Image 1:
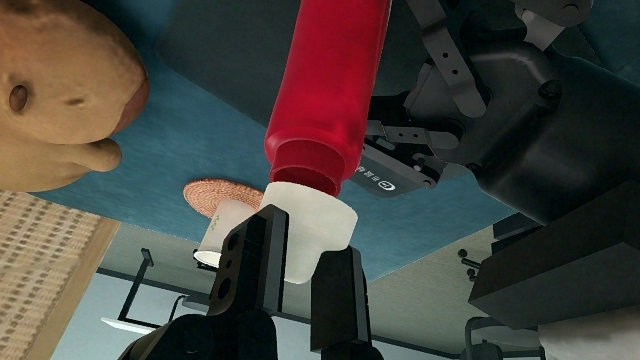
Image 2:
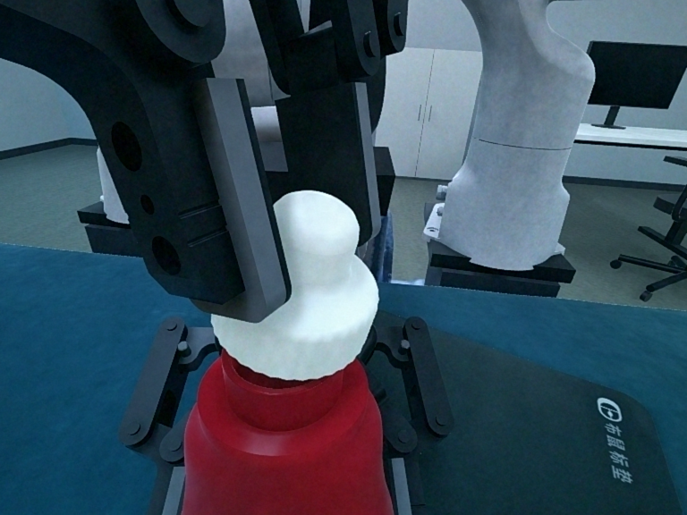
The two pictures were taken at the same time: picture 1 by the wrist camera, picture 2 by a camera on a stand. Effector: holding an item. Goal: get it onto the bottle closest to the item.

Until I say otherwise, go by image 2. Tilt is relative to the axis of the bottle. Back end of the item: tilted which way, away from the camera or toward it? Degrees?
Toward the camera, 9°

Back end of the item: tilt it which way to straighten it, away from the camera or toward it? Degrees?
Away from the camera, 9°

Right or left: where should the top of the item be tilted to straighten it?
left

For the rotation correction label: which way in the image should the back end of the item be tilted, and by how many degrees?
Left, 11°

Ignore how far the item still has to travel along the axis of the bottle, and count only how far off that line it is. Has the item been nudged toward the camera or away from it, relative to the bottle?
Away from it

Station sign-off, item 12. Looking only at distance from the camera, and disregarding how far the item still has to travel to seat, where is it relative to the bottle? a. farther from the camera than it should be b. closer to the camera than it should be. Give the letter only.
a
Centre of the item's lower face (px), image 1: [312, 202]
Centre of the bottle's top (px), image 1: [304, 185]
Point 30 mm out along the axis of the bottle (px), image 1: [288, 254]
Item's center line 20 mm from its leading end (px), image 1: [295, 249]
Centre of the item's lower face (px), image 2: [292, 314]
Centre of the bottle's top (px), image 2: [284, 345]
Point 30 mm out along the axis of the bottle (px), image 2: [281, 235]
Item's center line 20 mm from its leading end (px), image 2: [308, 250]
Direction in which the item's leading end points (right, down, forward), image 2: [-0.26, 0.79, 0.55]
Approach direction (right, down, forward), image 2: [-0.05, 0.88, 0.47]
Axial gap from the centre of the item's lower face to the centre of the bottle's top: 6.2 mm
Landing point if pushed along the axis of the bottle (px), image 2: [292, 333]
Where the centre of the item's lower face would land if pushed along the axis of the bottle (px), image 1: [315, 189]

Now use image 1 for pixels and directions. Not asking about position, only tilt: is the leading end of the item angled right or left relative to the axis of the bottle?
Right
